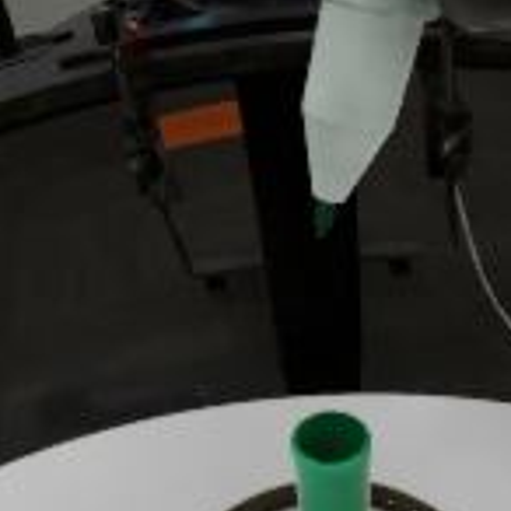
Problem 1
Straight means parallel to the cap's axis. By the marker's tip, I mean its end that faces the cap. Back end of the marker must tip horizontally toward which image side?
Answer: Left
